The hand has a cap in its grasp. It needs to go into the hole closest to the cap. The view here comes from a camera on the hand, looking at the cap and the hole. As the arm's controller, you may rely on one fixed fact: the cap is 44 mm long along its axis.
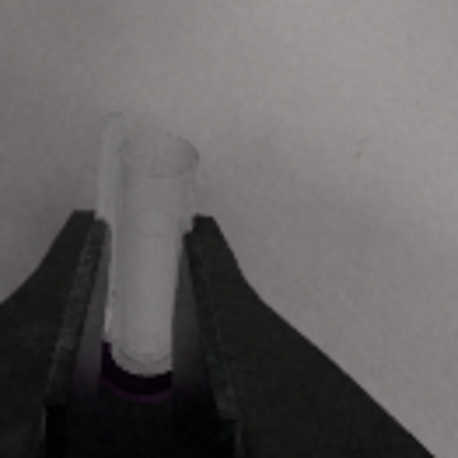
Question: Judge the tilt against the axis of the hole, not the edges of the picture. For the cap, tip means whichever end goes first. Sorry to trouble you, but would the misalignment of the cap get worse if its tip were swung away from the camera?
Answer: No
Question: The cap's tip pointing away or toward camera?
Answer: toward
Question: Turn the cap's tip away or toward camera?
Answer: away
